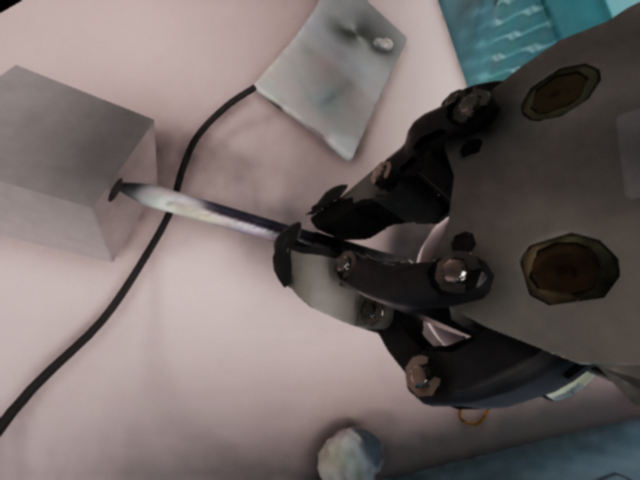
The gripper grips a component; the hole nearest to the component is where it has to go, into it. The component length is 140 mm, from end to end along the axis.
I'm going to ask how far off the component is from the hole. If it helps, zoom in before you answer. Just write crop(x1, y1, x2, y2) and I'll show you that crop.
crop(100, 120, 250, 270)
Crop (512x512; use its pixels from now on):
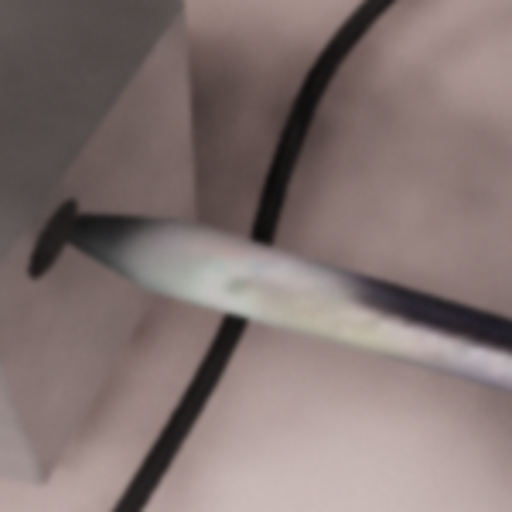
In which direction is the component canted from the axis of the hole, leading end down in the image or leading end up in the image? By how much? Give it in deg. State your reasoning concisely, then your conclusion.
Leading end at (77, 228)
50 mm back along its center line: (483, 345)
If it were straight, that would be at (480, 357)
The difference has a component of 11.3 px up in the image
At about 7.35 px/mm, that's 11.3 / 7.35 = 1.5 mm
Its tail end leans asin(1.5 / 50) = 2° that way, so its leading end points down in the image
Answer: 2 degrees down
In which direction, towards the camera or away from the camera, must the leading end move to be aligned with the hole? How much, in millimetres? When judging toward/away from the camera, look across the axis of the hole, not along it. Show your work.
Leading end at (77, 228), hole at (53, 238)
Gap along the axis ≈ 1.0 mm
Pushed straight in, it lands at (68, 225)
Its miss has a component of 9.0 px away from the camera
Scale that way ≈ 3.36 px/mm
Offset = 9.0 / 3.36 = 2.7 mm
Answer: 2.7 mm towards
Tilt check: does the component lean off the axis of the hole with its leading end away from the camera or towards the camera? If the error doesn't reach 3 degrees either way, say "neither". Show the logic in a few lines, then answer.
If it were straight, the component would be seen about 71° from end-on
It's seen about 66° from end-on
Its tail end leans 71 - 66 = 5° towards the camera, so its leading end points away from the camera
Answer: away
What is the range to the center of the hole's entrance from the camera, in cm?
14.3 cm
